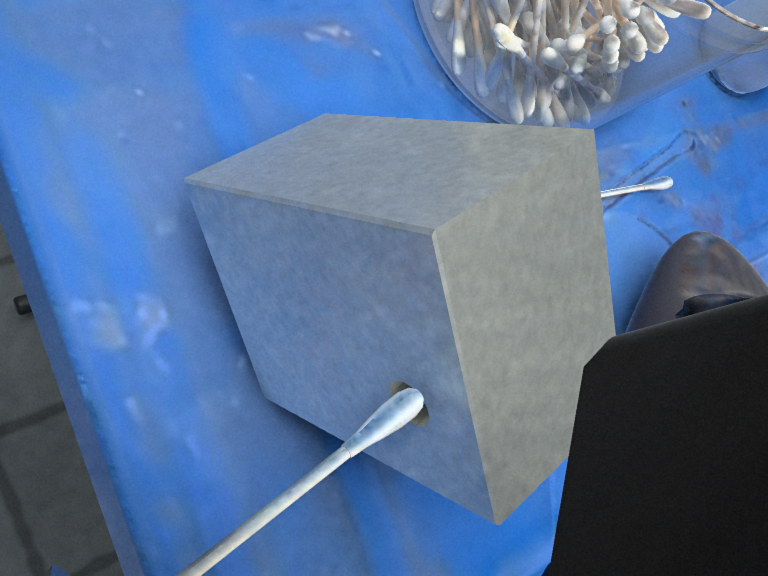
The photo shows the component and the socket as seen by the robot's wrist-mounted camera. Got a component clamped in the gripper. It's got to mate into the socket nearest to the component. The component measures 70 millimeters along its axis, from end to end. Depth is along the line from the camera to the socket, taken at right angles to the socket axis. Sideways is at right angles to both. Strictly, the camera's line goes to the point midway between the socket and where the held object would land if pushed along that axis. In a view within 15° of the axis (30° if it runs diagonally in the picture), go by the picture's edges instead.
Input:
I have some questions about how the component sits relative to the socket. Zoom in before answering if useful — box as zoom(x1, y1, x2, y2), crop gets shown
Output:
zoom(300, 326, 550, 576)
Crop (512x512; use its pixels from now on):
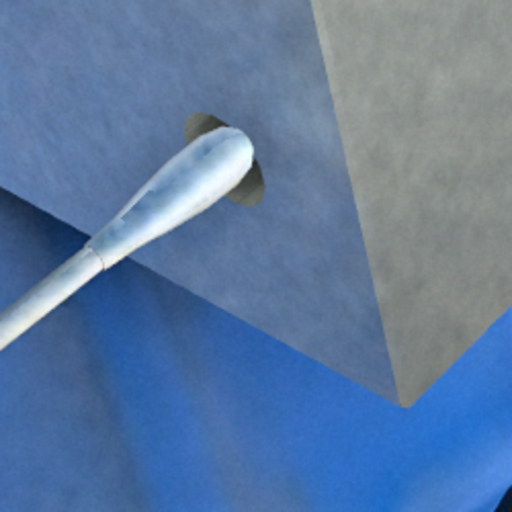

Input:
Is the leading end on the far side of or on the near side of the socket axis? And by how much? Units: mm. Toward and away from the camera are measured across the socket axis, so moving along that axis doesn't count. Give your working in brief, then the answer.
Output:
Leading end at (245, 139), socket at (223, 159)
Gap along the axis ≈ 2.3 mm
Pushed straight in, it lands at (265, 122)
Its miss has a component of 55.8 px to the near side
Scale that way ≈ 6.27 px/mm
Offset = 55.8 / 6.27 = 8.9 mm
Final answer: Near side, 8.9 mm

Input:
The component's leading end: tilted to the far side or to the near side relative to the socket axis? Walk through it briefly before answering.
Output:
If it were straight, the component would be seen about 61° from end-on
It's seen about 65° from end-on
Its back end leans 65 - 61 = 4° to the far side, so its leading end points to the near side
Final answer: Near side
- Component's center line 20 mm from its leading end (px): (39, 301)
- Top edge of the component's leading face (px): (228, 118)
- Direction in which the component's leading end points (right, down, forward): [0.73, -0.49, 0.47]
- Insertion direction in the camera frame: [0.71, -0.47, 0.53]
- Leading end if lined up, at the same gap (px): (203, 175)
